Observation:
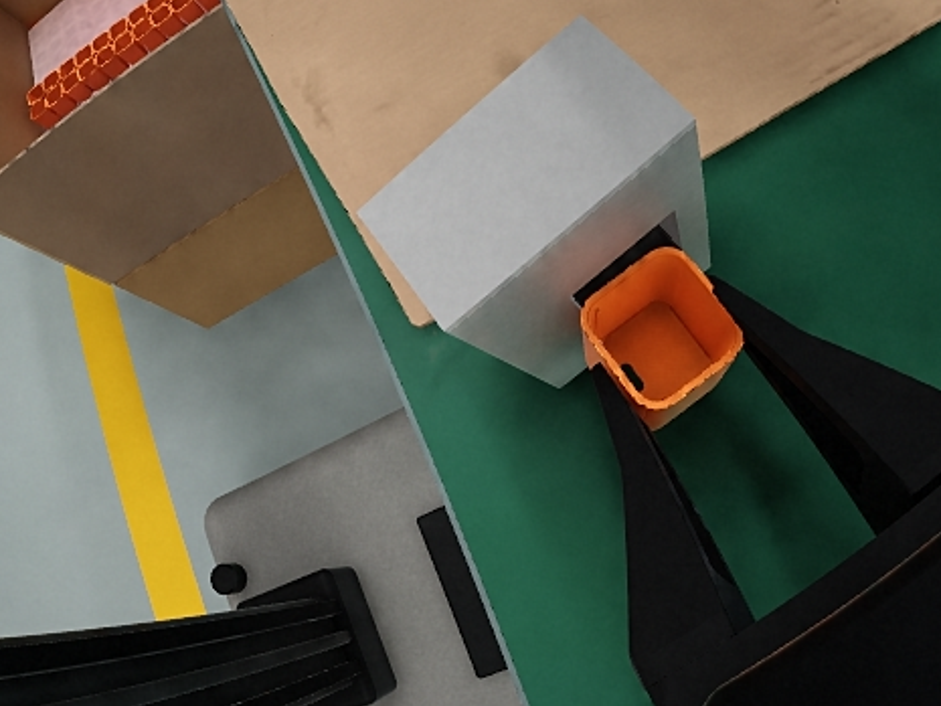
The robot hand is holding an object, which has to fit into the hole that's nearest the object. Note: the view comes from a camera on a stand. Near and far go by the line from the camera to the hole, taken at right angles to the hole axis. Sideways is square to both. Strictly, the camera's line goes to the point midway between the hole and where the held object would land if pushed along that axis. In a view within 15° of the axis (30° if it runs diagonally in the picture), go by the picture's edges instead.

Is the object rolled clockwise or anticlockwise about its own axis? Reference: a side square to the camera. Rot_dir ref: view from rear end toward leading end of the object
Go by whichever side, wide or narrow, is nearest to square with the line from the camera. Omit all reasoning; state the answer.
clockwise
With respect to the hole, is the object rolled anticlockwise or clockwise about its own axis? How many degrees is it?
11° clockwise
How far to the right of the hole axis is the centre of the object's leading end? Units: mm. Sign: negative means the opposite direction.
-6.4
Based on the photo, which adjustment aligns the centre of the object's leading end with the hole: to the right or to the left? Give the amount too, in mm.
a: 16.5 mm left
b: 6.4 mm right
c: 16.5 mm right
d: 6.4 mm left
b
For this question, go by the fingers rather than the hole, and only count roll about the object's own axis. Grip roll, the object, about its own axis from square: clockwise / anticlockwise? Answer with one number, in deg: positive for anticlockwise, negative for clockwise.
-11
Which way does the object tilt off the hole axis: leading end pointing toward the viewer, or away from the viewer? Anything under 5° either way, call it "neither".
neither
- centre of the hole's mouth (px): x=631, y=273
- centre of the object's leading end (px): x=619, y=297
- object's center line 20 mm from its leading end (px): x=667, y=357
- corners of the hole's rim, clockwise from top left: x=569, y=297, x=674, y=209, x=683, y=253, x=594, y=326
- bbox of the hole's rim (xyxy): [569, 209, 683, 326]
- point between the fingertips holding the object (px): x=656, y=330
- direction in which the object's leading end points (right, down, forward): [-0.47, -0.79, 0.39]
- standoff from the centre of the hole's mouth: 2.3 mm
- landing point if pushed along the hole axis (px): x=614, y=290
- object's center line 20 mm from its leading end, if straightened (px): x=667, y=358
